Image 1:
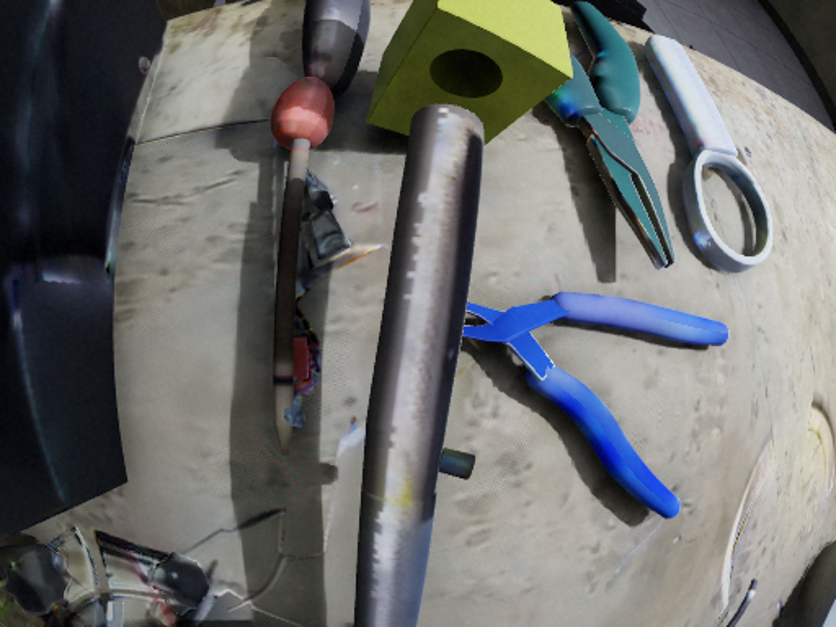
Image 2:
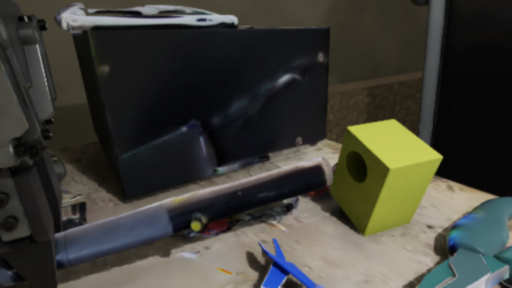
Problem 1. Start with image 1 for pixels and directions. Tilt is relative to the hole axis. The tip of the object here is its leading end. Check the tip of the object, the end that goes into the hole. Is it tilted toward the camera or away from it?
Toward the camera
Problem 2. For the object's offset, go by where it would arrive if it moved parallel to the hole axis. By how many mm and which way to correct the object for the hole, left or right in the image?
3.6 mm right
